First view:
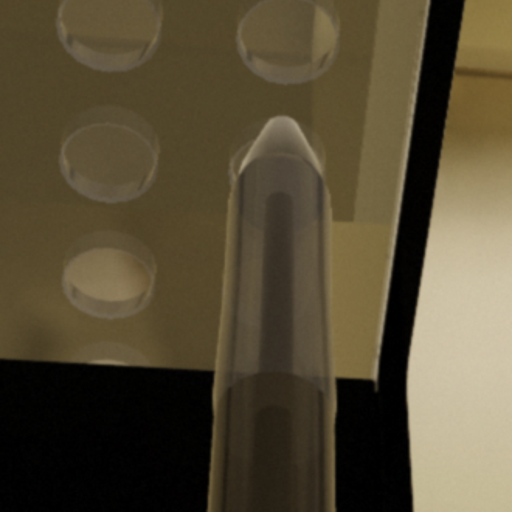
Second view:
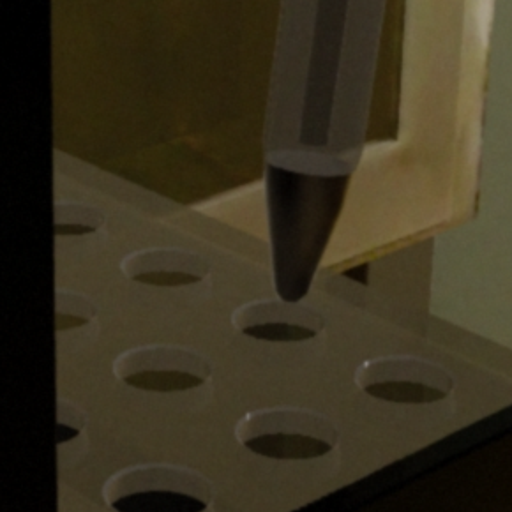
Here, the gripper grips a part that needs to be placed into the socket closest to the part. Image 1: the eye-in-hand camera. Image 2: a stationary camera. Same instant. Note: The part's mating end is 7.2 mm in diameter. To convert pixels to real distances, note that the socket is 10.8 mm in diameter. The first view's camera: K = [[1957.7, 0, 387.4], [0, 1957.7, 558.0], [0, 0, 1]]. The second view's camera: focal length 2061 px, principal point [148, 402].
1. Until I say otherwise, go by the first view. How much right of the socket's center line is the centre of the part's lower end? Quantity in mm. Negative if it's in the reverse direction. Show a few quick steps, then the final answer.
Leading end at [282, 127], socket at [288, 40]
Gap along the axis ≈ 16.2 mm
Pushed straight in, it lands at [283, 39]
Its miss has a component of 5.1 px left
Scale that way ≈ 8.71 px/mm
Offset = 5.1 / 8.71 = 0.6 mm
Answer: -0.6
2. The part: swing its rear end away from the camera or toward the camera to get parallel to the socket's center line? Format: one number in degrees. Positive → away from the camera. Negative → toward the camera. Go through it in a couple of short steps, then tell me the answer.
Leading end at [282, 127]
50 mm back along its center line: [275, 388]
If it were straight, that would be at [277, 460]
The difference has a component of 66.3 px toward the camera
At about 7.62 px/mm, that's 66.3 / 7.62 = 8.7 mm
Its rear end leans asin(8.7 / 50) = 10° that way, so its leading end points away from the camera
Answer: +10
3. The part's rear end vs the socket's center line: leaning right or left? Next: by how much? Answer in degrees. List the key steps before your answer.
Leading end at [282, 127]
50 mm back along its center line: [275, 388]
If it were straight, that would be at [277, 460]
The difference has a component of 3.0 px left
At about 10.94 px/mm, that's 3.0 / 10.94 = 0.3 mm
Its rear end leans asin(0.3 / 50) = 0° that way
Answer: 0°
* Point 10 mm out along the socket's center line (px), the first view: [287, 93]
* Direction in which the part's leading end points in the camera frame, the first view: [-0.03, -0.64, 0.77]
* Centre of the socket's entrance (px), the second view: [288, 433]
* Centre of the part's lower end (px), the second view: [289, 298]
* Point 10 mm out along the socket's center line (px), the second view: [291, 352]
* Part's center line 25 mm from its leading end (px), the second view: [323, 67]
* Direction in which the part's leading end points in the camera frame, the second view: [-0.11, 0.92, 0.37]
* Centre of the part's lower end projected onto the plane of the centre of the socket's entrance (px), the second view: [285, 430]
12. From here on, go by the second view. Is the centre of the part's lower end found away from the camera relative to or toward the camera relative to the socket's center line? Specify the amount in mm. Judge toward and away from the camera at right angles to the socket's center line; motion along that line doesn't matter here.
Away, 0.5 mm
